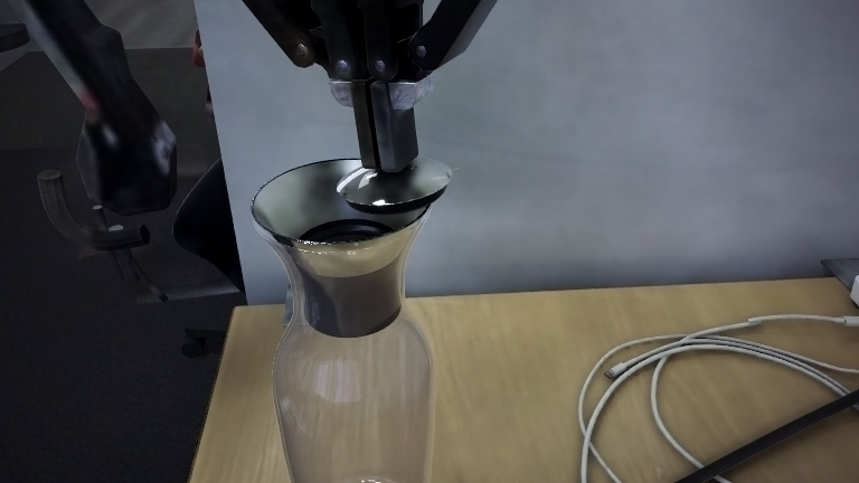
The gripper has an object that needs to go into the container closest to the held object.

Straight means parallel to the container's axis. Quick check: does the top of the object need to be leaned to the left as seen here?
No.

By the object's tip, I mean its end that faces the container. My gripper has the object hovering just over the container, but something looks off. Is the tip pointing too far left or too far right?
Too far right.
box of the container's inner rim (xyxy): [254, 159, 426, 242]
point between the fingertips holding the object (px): (391,161)

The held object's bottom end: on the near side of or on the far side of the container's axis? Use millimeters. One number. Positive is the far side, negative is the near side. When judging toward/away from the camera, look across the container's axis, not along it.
-10.3

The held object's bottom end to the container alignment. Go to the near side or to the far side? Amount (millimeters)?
10.3 mm to the far side
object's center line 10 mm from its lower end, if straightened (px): (395,174)
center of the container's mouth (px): (342,197)

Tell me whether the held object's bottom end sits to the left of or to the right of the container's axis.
right

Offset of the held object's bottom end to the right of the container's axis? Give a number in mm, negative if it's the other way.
24.4
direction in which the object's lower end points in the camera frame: [0.12, 0.88, 0.46]
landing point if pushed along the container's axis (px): (396,205)
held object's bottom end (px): (396,194)
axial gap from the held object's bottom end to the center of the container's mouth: 5.4 mm
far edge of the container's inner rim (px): (342,159)
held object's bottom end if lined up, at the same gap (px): (341,186)

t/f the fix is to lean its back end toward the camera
true
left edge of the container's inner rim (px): (254,201)
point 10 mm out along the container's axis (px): (340,177)
